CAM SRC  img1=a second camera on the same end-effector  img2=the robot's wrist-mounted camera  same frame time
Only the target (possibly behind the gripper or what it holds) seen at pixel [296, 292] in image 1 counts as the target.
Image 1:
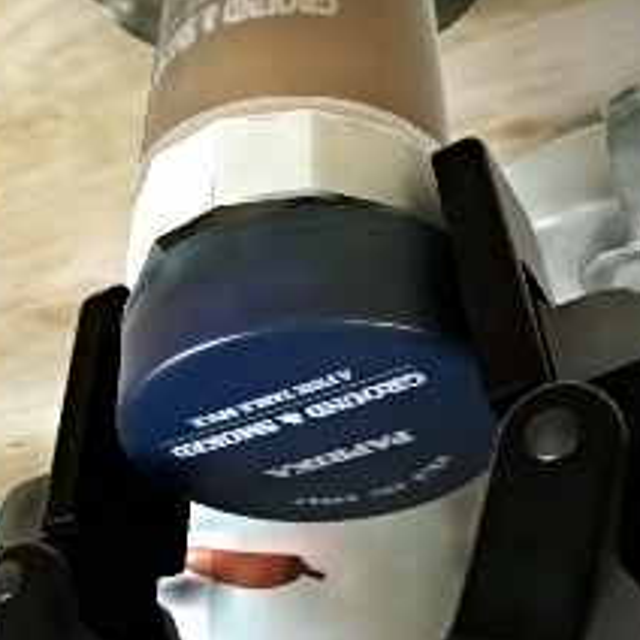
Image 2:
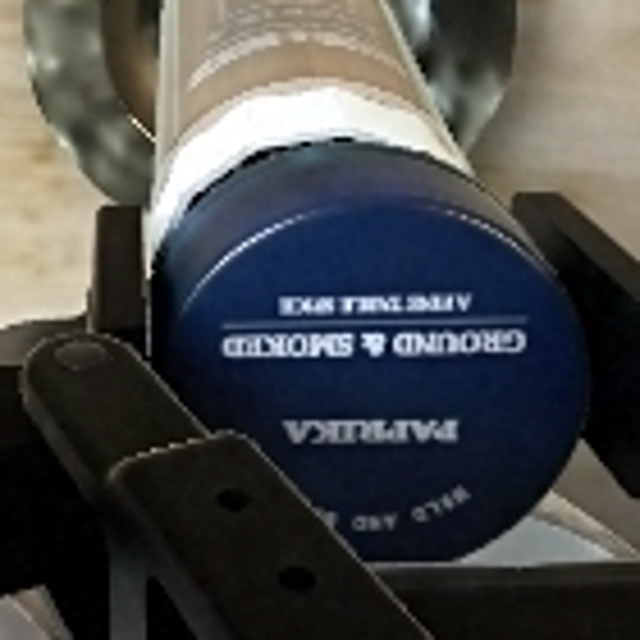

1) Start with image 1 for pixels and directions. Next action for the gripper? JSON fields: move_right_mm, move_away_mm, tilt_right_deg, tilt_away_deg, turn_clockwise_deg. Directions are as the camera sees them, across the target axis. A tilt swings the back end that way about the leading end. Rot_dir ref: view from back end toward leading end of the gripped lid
{"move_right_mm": -3.0, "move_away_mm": -1.9, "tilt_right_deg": -1, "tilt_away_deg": 6, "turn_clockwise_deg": 0}

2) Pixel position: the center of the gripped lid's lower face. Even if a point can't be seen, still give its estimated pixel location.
(318, 337)

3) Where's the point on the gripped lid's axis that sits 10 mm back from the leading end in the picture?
(320, 401)

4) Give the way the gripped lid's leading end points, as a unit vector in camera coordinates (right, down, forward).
[0.02, -0.69, 0.73]

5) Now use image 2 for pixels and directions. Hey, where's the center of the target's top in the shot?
(324, 283)

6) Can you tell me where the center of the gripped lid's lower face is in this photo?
(341, 329)

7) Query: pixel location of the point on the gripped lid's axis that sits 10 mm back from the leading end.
(359, 371)

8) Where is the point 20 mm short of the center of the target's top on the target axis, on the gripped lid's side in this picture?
(344, 375)

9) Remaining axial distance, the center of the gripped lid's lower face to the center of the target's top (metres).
0.0059 m

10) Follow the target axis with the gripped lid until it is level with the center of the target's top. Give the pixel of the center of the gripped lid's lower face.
(336, 303)

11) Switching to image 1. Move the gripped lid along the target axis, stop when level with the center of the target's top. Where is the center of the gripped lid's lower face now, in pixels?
(318, 299)
